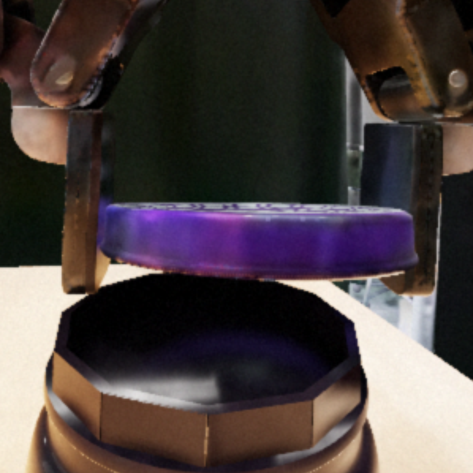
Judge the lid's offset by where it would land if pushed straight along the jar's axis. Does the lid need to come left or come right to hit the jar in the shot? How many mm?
Left, 9.2 mm
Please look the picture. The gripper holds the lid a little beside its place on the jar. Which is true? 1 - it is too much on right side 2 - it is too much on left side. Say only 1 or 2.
1
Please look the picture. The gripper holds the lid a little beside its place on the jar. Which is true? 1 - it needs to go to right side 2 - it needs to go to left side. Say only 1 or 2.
2
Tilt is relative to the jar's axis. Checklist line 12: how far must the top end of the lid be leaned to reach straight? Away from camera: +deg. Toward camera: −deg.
-7.4°
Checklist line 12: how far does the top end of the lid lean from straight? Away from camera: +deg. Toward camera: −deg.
7.4°
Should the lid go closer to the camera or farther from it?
Closer
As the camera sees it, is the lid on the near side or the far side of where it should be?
the far side
